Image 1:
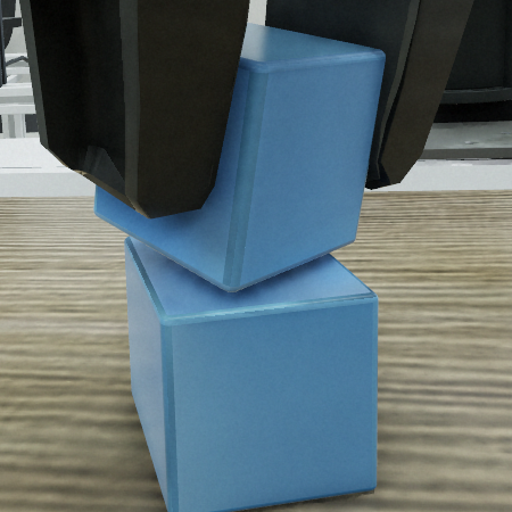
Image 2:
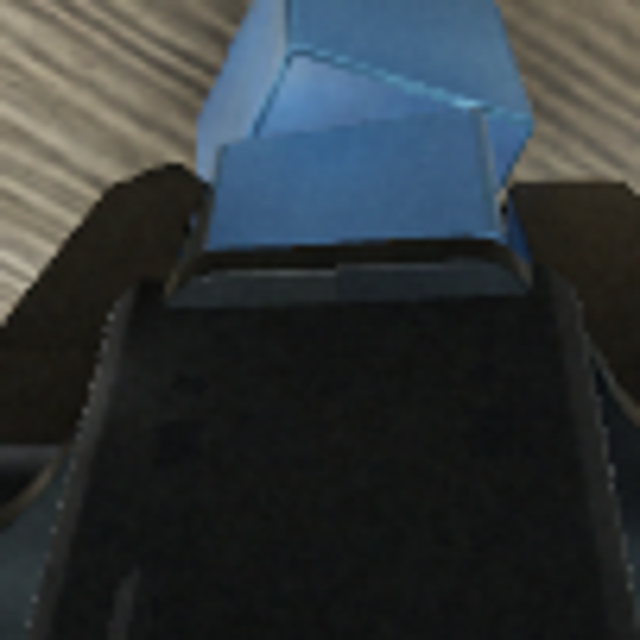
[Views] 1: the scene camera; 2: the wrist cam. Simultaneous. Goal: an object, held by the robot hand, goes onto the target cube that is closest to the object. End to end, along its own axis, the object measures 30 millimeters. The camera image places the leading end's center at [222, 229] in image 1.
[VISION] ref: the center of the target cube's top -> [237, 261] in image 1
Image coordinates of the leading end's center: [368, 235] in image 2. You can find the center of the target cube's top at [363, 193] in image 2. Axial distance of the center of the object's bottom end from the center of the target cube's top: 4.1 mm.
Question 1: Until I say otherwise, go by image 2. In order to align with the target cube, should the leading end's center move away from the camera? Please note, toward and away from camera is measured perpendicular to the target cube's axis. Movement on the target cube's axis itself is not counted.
no
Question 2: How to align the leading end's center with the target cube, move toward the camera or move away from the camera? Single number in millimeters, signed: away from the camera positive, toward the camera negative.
-2.9
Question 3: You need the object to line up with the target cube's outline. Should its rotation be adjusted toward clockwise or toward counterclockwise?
It should be adjusted toward clockwise.
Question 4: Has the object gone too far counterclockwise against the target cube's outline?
Yes
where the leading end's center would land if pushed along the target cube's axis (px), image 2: [365, 214]
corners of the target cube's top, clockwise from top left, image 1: [122, 234], [293, 217], [384, 294], [159, 320]
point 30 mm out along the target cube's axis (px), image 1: [232, 62]
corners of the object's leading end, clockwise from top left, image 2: [213, 141], [483, 100], [515, 323], [261, 358]
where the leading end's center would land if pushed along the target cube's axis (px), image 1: [223, 255]
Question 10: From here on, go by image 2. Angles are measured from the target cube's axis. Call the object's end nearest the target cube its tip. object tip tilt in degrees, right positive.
3
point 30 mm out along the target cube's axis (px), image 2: [384, 367]
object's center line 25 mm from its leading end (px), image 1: [242, 69]
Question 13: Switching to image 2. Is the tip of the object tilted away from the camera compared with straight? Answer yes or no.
yes
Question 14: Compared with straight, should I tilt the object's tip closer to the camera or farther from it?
Closer to the camera.
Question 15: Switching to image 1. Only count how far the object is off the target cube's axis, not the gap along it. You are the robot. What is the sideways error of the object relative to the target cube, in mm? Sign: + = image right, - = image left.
-2.1 mm
